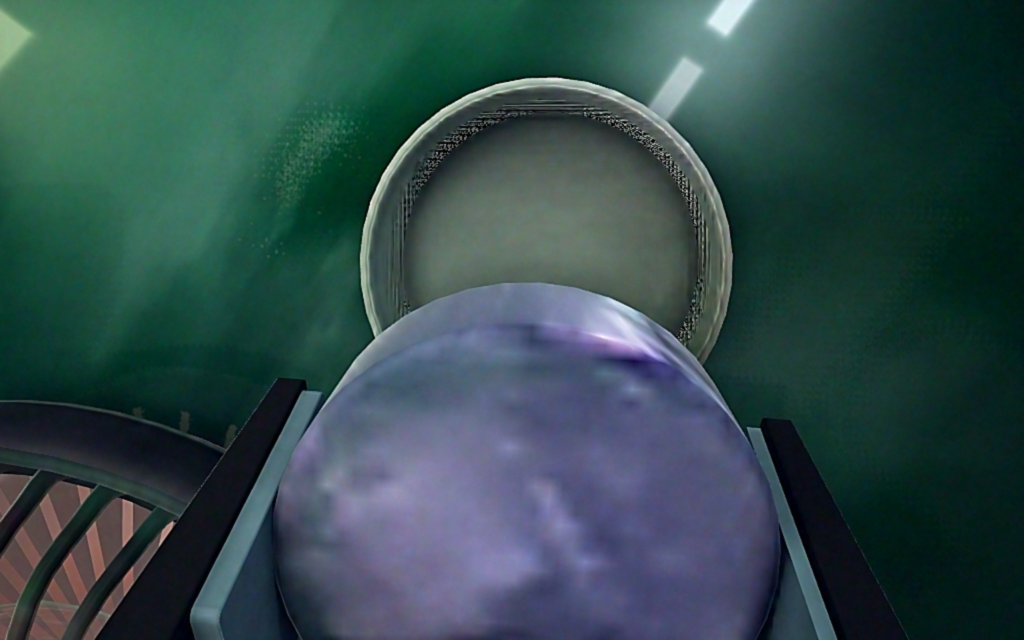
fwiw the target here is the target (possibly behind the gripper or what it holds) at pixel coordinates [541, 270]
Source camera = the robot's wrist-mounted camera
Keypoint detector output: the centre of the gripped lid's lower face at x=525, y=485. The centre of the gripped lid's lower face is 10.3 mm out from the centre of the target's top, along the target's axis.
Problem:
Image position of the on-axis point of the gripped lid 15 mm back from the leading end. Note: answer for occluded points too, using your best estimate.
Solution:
x=523, y=547

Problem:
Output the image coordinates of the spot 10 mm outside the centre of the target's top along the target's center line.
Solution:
x=536, y=275

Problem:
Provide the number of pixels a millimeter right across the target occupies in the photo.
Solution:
6.4

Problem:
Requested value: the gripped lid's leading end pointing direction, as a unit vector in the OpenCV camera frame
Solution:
[0.04, -0.31, 0.95]

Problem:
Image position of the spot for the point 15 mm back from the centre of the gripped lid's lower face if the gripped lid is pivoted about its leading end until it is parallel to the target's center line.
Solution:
x=515, y=528

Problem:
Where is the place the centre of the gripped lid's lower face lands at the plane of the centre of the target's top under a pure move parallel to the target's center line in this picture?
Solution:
x=531, y=462

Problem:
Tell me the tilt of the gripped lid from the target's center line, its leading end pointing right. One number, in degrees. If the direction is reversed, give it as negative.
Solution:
-4

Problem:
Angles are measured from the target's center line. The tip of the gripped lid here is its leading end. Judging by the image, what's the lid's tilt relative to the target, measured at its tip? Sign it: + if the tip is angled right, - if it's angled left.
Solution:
-4°

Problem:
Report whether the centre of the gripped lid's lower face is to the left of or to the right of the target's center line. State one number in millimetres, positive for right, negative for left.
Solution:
-1.5

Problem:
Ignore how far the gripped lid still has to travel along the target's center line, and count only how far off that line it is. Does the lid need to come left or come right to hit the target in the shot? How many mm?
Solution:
Right, 1.5 mm

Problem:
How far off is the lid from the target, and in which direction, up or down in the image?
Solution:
31.1 mm down

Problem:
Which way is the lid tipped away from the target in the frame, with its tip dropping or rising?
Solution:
rising

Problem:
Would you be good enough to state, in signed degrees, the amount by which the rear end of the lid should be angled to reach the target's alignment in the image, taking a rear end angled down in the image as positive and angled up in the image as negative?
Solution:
-10°
